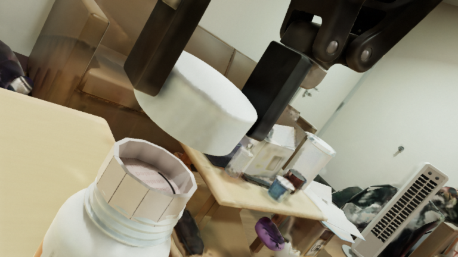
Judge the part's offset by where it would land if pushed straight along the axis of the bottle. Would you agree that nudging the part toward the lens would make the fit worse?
Yes
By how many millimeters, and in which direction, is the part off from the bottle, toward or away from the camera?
2.3 mm toward the camera
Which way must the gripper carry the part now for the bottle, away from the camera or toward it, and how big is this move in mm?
Away from the camera, 2.3 mm.
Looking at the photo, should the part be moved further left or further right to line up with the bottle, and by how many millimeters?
Further right, 1.1 mm
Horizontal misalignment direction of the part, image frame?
left
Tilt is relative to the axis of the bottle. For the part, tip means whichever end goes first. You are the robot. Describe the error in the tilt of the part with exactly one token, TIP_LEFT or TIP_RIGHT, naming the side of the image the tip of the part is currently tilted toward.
TIP_LEFT
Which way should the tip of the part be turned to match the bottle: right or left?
Right
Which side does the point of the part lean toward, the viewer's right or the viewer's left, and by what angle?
The viewer's left, 3.4°
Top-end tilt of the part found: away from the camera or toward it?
The top end is tilted 5.3° toward the camera.
